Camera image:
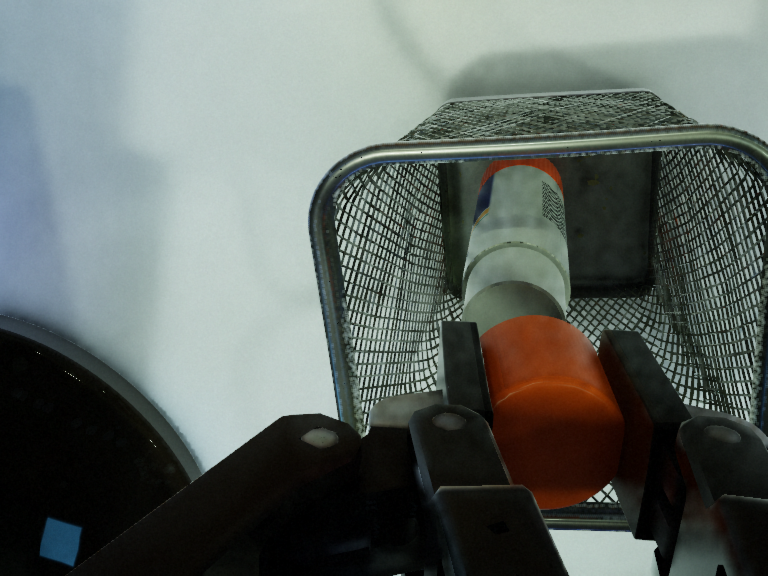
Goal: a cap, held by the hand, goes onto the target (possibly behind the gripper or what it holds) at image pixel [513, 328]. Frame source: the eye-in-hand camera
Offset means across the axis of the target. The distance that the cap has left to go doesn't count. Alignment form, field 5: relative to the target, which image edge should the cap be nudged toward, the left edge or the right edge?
Left edge
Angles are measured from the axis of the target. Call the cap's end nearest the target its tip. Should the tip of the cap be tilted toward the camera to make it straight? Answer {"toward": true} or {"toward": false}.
{"toward": true}
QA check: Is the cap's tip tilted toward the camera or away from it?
The tip is tilted 2° away from the camera.
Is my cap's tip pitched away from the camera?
Yes.
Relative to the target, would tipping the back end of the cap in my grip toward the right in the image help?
No
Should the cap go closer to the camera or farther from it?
Farther
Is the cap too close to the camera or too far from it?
Too close
